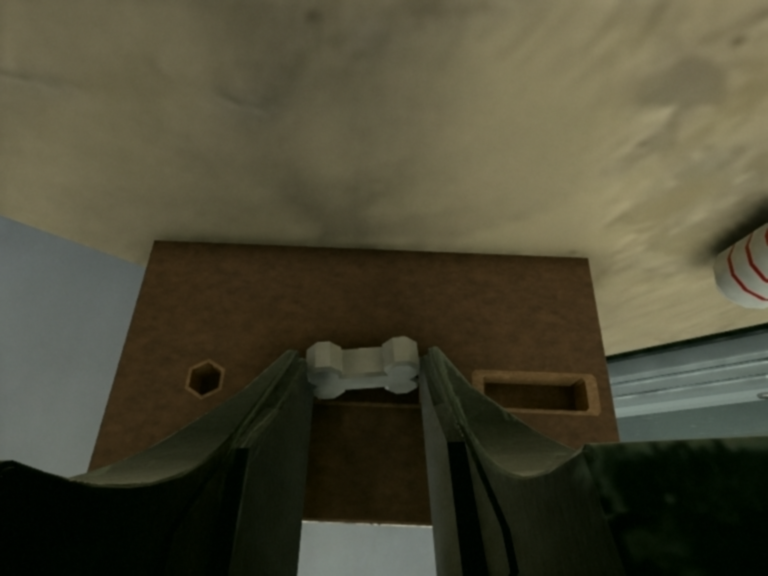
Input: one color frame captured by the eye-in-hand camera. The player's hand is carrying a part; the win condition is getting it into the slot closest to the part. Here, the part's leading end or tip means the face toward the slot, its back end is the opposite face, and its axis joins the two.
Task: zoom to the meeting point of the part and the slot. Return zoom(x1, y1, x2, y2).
zoom(260, 270, 460, 470)
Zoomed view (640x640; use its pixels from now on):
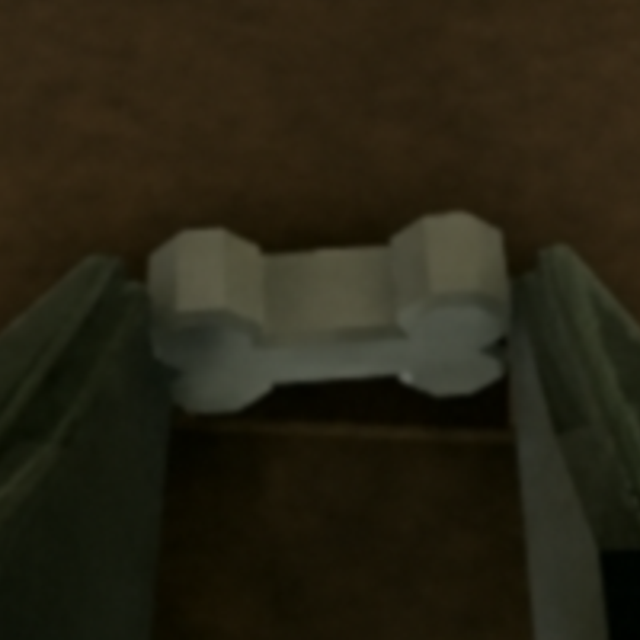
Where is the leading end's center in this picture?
(334, 361)
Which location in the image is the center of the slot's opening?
(353, 369)
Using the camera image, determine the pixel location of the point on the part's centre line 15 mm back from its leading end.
(327, 275)
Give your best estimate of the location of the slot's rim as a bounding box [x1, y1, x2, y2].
[182, 309, 518, 430]
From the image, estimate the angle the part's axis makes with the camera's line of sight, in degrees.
30.2°
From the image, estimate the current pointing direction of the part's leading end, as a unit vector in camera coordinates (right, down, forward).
[0.02, 0.66, 0.75]
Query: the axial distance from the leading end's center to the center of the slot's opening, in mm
5.2 mm
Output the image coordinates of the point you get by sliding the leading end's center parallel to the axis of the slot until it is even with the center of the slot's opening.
(335, 375)
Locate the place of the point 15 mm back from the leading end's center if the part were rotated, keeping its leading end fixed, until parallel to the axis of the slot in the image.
(331, 314)
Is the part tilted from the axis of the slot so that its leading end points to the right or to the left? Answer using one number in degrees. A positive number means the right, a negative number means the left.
1.1
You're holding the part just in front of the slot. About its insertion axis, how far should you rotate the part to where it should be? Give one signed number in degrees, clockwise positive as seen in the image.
+6.3°
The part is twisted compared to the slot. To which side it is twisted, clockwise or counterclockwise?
Counterclockwise
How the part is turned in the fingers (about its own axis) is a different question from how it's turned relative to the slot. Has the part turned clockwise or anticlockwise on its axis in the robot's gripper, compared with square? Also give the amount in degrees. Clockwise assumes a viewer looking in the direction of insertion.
anticlockwise, 2.4°
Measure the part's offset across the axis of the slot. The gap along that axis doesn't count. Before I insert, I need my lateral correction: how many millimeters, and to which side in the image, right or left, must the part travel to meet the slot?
1.7 mm, right
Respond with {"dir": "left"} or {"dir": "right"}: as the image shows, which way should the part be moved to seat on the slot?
{"dir": "right"}
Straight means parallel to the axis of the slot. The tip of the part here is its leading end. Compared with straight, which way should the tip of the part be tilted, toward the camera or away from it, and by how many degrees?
Away from the camera, 14.6°
